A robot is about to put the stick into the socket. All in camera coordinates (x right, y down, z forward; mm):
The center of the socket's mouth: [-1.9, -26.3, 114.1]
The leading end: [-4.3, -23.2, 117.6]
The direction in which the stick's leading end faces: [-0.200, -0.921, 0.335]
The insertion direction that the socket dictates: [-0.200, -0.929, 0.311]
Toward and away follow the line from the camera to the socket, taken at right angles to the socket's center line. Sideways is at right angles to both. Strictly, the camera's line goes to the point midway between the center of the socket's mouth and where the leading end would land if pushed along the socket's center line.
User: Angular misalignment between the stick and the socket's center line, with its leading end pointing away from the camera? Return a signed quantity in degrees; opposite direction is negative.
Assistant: 1
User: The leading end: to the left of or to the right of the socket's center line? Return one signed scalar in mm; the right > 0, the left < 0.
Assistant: -3
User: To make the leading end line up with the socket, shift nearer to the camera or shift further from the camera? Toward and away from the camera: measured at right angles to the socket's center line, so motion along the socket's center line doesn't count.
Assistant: Nearer
